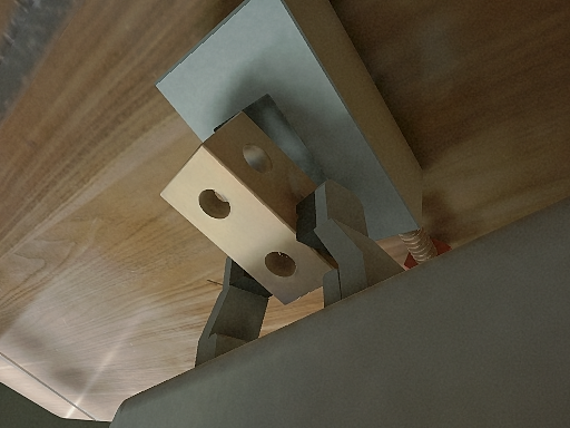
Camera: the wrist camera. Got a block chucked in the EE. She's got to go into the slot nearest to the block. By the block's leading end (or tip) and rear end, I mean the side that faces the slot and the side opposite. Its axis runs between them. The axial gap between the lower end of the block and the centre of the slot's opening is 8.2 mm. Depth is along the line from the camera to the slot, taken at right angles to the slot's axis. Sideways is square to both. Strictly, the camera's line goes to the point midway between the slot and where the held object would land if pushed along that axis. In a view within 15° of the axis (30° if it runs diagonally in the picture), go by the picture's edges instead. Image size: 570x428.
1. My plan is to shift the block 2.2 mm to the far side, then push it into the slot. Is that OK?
No. That move goes the wrong way. Swing the block's rear end 3 degrees right and 4 degrees to the far side, pivoting on its leading end. Twist it 13 degrees clockwise, as seen from its rear end. Move the block 2.2 mm to the near side. Then guide it straight in.
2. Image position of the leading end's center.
(277, 189)
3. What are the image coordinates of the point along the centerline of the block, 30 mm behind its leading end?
(248, 235)
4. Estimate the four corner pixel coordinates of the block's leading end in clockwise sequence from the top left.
(242, 109), (356, 223), (305, 255), (201, 157)
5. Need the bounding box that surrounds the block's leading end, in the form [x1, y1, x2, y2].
[201, 109, 356, 255]
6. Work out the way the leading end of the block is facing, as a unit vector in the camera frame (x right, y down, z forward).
[0.31, -0.56, 0.77]
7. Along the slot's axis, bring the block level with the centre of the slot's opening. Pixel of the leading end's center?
(283, 178)
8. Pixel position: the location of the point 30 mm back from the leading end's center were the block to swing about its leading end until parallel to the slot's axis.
(250, 241)
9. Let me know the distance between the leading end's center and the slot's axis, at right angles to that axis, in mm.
2.2 mm
